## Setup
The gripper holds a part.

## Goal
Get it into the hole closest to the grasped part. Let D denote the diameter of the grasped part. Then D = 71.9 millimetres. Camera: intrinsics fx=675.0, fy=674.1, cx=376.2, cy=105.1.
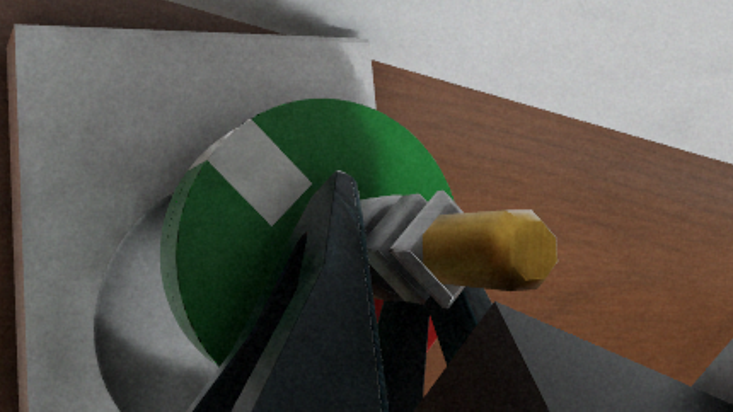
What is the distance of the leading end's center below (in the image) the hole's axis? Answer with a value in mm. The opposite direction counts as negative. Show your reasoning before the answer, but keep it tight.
Leading end at [296, 245], hole at [237, 309]
Gap along the axis ≈ 15.0 mm
Pushed straight in, it lands at [274, 244]
Its miss has a component of 69.6 px up in the image
Scale that way ≈ 3.62 px/mm
Offset = 69.6 / 3.62 = 19.2 mm
Answer: -19.2

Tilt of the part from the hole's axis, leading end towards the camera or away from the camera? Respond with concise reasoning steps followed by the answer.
Leading end at [296, 245]
50 mm back along its center line: [370, 247]
If it were straight, that would be at [397, 250]
The difference has a component of 26.5 px towards the camera
At about 4.01 px/mm, that's 26.5 / 4.01 = 6.6 mm
Its back end leans asin(6.6 / 50) = 8° that way, so its leading end points away from the camera
Answer: away

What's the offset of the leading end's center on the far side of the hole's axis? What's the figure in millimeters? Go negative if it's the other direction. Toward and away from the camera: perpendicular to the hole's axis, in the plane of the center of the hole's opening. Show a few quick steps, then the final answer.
Leading end at [296, 245], hole at [237, 309]
Gap along the axis ≈ 15.0 mm
Pushed straight in, it lands at [274, 244]
Its miss has a component of 24.0 px away from the camera
Scale that way ≈ 3.25 px/mm
Offset = 24.0 / 3.25 = 7.4 mm
Answer: 7.4
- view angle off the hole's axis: 22°
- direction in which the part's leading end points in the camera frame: [-0.41, 0.18, 0.89]
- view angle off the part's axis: 18°
